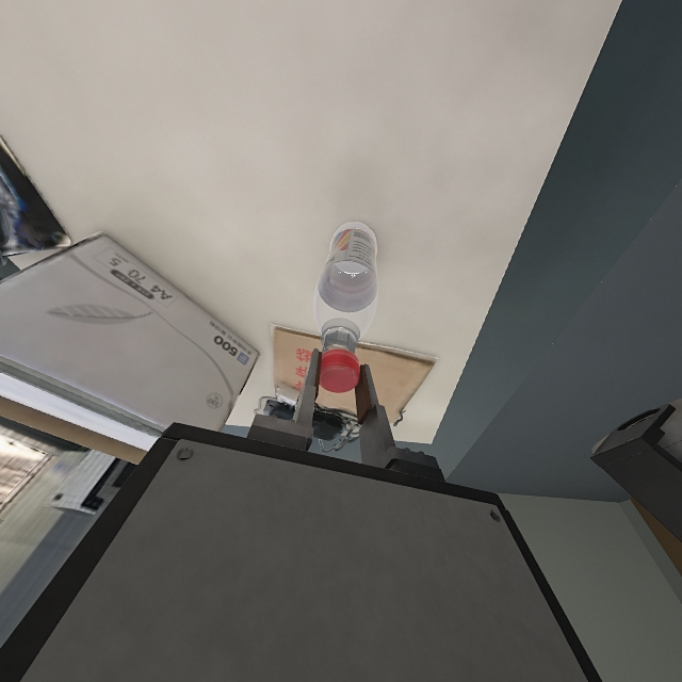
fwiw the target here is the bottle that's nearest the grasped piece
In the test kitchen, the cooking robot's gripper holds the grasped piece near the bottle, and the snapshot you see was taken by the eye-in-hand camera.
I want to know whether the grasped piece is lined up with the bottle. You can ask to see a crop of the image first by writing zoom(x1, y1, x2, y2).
zoom(280, 320, 390, 430)
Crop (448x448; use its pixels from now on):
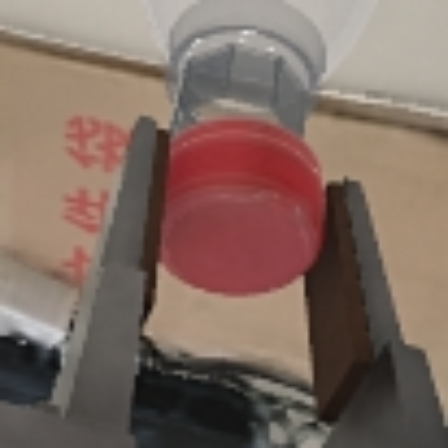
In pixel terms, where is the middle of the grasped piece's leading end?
(239,177)
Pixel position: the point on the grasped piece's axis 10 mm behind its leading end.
(236,214)
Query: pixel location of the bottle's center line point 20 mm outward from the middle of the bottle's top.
(221,223)
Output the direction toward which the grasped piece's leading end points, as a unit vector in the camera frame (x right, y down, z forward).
[0.05, -0.63, 0.77]
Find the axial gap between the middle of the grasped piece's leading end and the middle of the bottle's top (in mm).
5.3
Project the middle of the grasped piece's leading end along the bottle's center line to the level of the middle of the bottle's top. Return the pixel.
(242,156)
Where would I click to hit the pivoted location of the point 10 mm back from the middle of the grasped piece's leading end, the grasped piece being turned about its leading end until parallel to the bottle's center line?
(234,217)
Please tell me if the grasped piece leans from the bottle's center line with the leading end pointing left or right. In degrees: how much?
2° left
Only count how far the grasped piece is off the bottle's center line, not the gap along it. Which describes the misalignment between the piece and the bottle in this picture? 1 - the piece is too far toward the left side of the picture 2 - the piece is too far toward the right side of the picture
2
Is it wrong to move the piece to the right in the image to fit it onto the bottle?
Yes
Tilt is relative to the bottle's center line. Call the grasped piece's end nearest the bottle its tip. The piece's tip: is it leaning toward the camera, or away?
away
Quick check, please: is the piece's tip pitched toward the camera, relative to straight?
No
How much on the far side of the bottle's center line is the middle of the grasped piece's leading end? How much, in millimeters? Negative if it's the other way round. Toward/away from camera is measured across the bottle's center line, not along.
3.9
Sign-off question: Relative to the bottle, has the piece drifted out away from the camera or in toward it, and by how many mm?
Out away from the camera, 3.9 mm
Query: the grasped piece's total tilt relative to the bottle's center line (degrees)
5
